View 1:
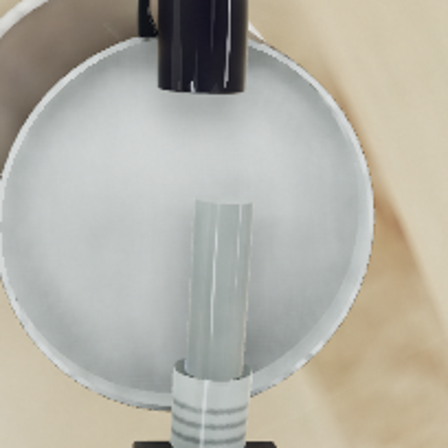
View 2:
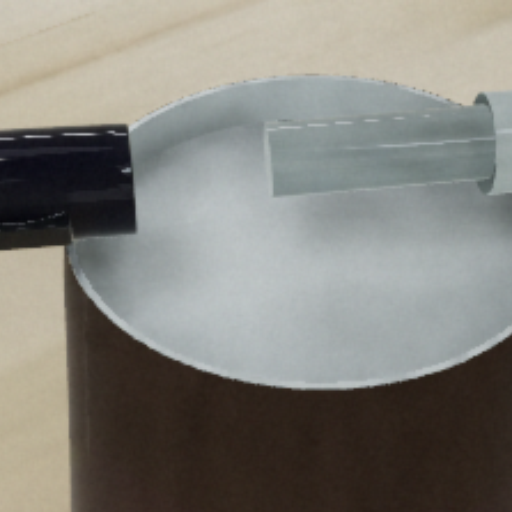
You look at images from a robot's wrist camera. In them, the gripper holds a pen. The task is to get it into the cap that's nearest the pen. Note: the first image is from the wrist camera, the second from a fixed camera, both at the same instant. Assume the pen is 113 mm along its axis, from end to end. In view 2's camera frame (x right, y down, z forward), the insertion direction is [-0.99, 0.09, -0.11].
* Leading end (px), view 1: (223, 199)
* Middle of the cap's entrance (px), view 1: (201, 90)
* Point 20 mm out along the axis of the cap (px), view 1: (196, 225)
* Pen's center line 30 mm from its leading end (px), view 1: (212, 389)
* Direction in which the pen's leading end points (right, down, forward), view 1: [0.01, -0.94, -0.33]
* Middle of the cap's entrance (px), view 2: (133, 179)
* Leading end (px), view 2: (267, 160)
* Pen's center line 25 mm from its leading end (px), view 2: (470, 143)
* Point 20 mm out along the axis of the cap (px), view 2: (304, 168)
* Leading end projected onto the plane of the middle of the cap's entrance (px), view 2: (132, 169)
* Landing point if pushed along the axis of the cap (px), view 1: (228, 90)
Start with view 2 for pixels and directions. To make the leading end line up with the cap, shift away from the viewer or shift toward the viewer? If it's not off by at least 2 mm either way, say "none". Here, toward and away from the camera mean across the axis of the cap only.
Toward
